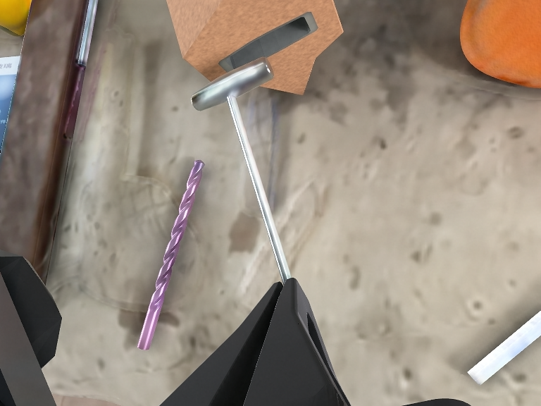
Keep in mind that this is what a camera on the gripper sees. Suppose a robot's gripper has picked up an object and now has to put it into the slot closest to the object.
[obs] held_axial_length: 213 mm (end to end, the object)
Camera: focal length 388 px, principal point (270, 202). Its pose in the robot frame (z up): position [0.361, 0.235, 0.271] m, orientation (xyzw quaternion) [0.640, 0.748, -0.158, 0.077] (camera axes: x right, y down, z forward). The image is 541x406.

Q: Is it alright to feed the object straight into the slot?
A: No. Move the object 21.4 mm right and 10.5 mm away from the camera. Then push it straight in.

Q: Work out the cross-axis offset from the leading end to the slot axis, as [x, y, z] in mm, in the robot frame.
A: [-8.9, 16.7, -14.6]

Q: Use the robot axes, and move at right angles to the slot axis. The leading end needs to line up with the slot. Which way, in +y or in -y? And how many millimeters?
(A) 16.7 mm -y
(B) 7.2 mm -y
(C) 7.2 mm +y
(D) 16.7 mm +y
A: D

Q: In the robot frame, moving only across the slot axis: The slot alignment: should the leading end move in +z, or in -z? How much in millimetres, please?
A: 14.6 mm -z

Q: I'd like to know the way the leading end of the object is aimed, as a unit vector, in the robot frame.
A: [-0.88, -0.47, 0.02]

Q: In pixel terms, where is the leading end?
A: (227, 74)

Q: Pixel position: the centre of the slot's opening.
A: (267, 45)

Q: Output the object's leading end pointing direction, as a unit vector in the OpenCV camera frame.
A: [-0.30, -0.93, 0.22]

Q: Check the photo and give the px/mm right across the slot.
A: 2.1

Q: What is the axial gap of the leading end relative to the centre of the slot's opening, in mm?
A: 14.4

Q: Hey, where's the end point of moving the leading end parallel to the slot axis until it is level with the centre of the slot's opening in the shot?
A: (219, 47)
